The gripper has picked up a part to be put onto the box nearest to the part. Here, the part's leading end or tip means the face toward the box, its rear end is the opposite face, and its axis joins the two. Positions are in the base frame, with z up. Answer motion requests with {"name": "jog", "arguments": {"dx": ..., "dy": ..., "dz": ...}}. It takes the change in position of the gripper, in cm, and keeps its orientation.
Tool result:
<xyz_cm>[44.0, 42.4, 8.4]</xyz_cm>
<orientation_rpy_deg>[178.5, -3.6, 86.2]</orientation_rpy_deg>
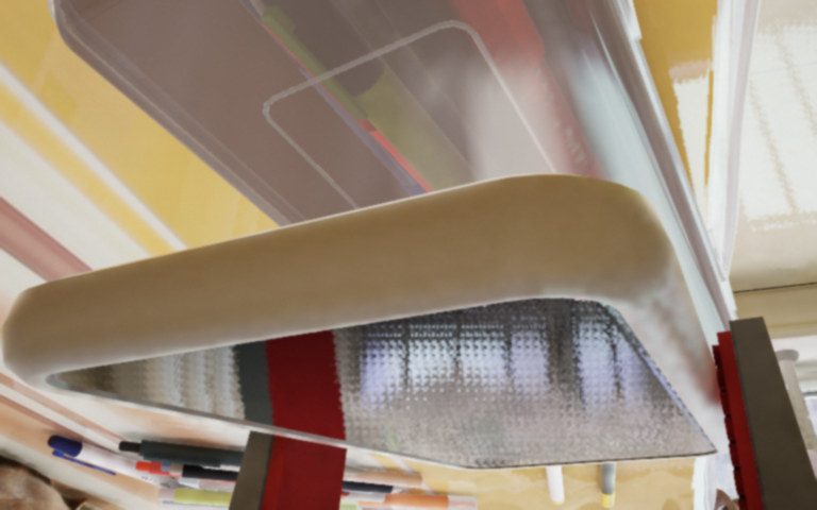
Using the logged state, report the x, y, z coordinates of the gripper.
[44.0, 42.4, 8.4]

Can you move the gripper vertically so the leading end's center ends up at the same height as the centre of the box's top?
{"name": "jog", "arguments": {"dx": 0.0, "dy": 0.0, "dz": -3.4}}
